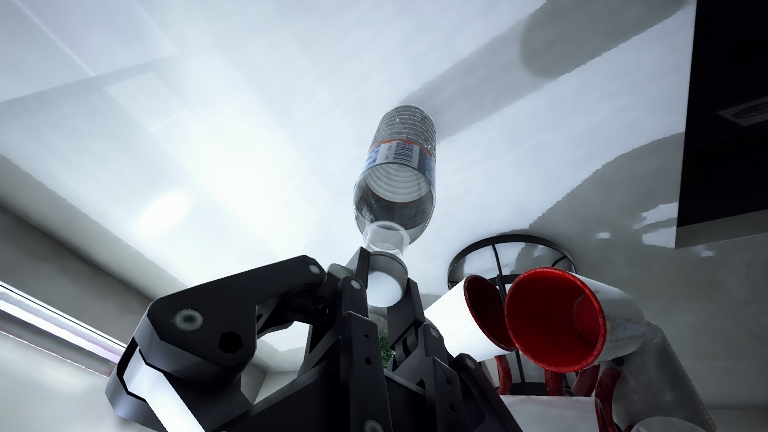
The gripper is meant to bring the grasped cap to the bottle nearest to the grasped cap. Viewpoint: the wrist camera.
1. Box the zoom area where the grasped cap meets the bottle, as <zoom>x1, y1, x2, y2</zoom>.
<zoom>330, 180, 450, 300</zoom>
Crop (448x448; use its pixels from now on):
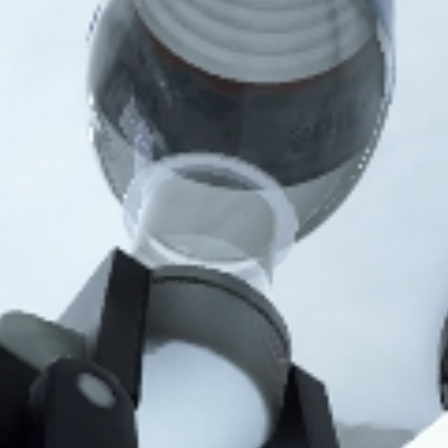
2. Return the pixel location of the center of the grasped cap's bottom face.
(196, 339)
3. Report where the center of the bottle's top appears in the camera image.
(208, 225)
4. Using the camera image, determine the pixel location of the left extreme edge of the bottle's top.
(121, 207)
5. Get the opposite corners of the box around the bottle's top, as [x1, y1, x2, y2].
[121, 158, 297, 285]
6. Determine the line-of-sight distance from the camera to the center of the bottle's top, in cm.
19.1 cm
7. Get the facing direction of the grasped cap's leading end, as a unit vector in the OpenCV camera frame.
[0.19, -0.52, 0.83]
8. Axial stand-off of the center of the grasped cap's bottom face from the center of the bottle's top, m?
0.0291 m
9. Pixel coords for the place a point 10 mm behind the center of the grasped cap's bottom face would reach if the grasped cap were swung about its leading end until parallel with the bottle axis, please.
(186, 391)
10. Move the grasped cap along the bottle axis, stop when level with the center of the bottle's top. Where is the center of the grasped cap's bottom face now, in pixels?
(220, 211)
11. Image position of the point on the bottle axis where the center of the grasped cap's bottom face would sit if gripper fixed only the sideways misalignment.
(183, 352)
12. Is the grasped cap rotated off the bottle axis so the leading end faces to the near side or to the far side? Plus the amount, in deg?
7.4° to the far side
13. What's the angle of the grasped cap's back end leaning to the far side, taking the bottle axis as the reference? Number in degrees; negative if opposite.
-7.4
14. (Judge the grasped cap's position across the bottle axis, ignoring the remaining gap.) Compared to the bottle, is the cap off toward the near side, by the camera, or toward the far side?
Toward the near side, 4.1 mm.
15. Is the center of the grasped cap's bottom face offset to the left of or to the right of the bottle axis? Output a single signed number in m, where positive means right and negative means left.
0.0016
